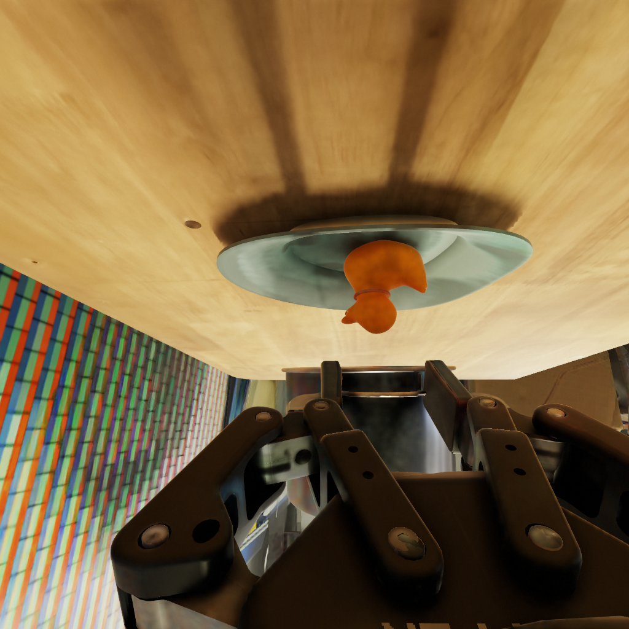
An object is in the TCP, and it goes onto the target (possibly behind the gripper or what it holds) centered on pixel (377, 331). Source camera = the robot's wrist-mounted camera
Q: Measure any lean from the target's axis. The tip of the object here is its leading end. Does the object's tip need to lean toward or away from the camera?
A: It needs to lean away from the camera.
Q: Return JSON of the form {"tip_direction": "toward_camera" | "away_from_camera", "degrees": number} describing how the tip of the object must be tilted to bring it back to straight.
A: {"tip_direction": "away_from_camera", "degrees": 10}
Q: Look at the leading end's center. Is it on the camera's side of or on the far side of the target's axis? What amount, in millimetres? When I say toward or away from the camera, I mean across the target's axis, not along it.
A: Can't tell exactly from this view: somewhere between 5.0 mm to the camera's side and 6.0 mm to the far side. I'd look again from closer, or from another side.
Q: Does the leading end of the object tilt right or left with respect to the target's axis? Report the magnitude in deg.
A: 0 deg
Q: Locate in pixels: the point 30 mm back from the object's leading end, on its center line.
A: [367, 420]
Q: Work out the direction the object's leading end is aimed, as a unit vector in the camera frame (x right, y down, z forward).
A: [-0.01, -0.99, 0.13]
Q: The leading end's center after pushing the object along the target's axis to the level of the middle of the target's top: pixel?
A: [364, 331]
